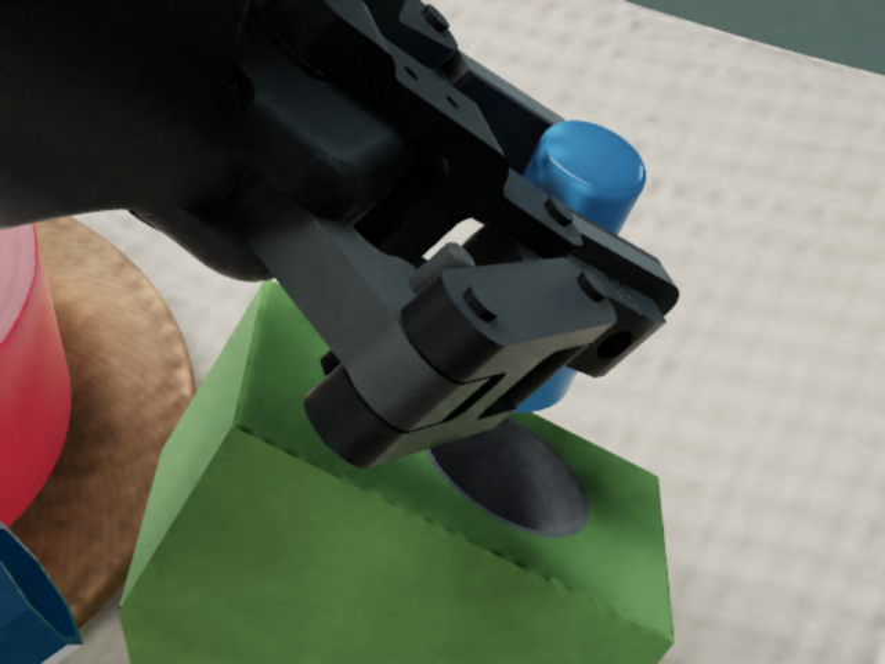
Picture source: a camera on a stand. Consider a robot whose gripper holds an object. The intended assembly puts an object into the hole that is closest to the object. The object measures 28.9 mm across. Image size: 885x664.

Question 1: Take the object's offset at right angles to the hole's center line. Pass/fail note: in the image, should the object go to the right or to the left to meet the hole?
To the right
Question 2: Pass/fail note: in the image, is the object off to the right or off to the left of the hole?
Off to the left
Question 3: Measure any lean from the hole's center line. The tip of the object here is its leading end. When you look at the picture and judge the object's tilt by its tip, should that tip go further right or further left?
The tip should go further left.
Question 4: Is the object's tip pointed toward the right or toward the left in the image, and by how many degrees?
Toward the right, 5.2°
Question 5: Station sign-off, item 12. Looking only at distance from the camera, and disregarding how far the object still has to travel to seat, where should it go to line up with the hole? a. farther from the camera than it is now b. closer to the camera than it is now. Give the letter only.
b
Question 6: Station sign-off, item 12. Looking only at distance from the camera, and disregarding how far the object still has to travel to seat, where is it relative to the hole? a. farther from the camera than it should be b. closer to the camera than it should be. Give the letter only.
a
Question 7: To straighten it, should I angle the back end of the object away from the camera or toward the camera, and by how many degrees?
Away from the camera, 14.3 degrees
